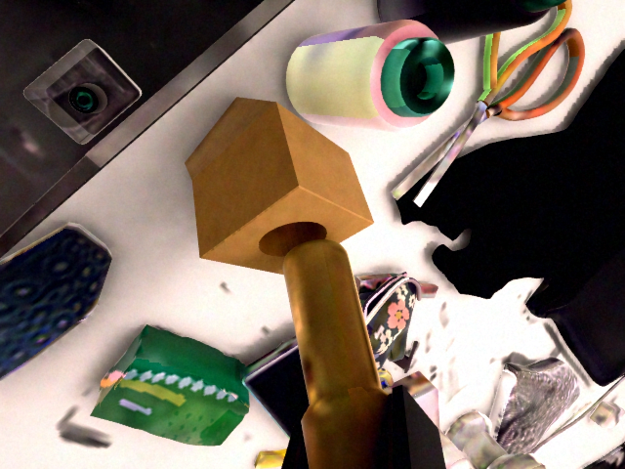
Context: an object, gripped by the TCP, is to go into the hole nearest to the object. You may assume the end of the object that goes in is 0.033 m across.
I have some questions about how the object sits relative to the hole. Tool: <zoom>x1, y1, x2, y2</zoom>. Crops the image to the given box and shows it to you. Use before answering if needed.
<zoom>160, 79, 550, 469</zoom>
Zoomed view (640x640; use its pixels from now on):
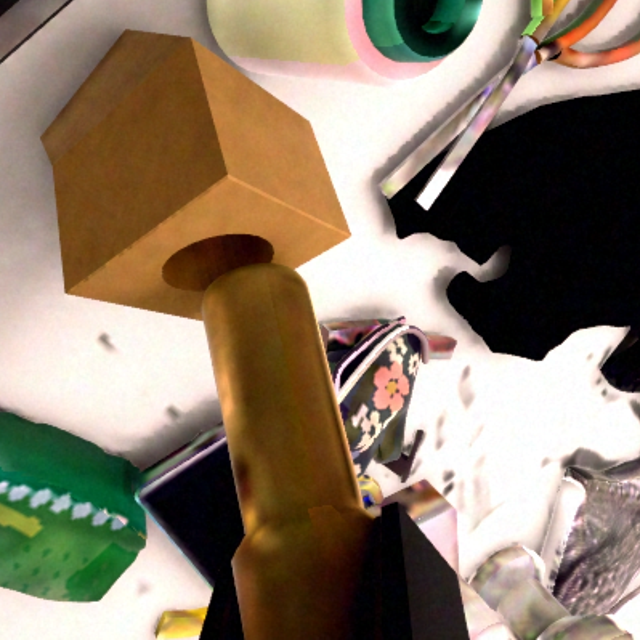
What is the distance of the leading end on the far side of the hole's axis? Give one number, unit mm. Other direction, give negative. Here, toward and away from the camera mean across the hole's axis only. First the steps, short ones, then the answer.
Leading end at [254, 294], hole at [218, 264]
Gap along the axis ≈ 9.0 mm
Pushed straight in, it lands at [247, 268]
Its miss has a component of 11.3 px to the far side
Scale that way ≈ 1.45 px/mm
Offset = 11.3 / 1.45 = 7.8 mm
Answer: 7.8
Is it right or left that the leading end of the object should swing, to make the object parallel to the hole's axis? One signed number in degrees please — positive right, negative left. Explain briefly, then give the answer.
Leading end at [254, 294]
50 mm back along its center line: [288, 455]
If it were straight, that would be at [298, 461]
The difference has a component of 8.5 px left
At about 3.85 px/mm, that's 8.5 / 3.85 = 2.2 mm
Its back end leans asin(2.2 / 50) = 3° that way, so its leading end points right
Answer: -3
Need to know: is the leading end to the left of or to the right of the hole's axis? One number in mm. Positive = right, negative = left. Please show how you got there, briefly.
Leading end at [254, 294], hole at [218, 264]
Gap along the axis ≈ 9.0 mm
Pushed straight in, it lands at [247, 268]
Its miss has a component of 26.8 px right
Scale that way ≈ 3.27 px/mm
Offset = 26.8 / 3.27 = 8.2 mm
Answer: 8.2
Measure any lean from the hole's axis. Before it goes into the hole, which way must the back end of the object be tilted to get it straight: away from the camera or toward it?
The back end must be tilted 10° away from the camera.
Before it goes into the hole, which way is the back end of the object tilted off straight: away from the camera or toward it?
The back end is tilted 10° toward the camera.
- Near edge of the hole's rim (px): [210, 237]
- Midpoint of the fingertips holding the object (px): [333, 570]
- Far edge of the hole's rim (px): [225, 287]
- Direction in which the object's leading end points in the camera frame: [-0.17, -0.78, 0.61]
